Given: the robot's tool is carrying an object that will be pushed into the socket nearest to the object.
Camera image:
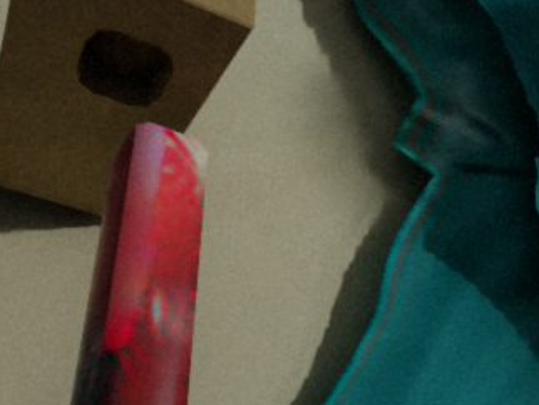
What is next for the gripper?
Move the object 12 mm left and 5 mm toward the camera. Then push it straight in.
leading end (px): (162, 146)
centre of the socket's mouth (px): (124, 71)
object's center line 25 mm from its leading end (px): (151, 230)
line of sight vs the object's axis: 48.6°
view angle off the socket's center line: 43.5°
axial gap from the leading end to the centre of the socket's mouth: 18 mm
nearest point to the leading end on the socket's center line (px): (115, 124)
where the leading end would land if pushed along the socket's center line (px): (168, 94)
